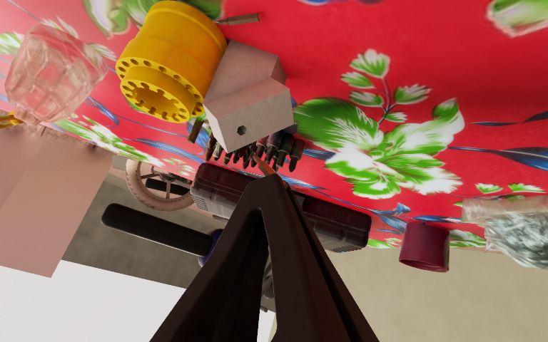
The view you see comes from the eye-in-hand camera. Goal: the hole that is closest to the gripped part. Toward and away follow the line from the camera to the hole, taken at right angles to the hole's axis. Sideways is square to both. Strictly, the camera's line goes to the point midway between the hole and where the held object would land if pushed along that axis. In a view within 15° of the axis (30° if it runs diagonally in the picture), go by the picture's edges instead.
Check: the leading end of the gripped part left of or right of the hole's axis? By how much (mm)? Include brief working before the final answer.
Leading end at [253, 155], hole at [241, 130]
Gap along the axis ≈ 23.6 mm
Pushed straight in, it lands at [233, 134]
Its miss has a component of 8.2 px left
Scale that way ≈ 1.95 px/mm
Offset = 8.2 / 1.95 = 4.2 mm
Final answer: 4.2 mm left

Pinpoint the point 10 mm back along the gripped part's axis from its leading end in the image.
[263, 166]

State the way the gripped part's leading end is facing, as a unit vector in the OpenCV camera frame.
[-0.48, -0.50, 0.72]
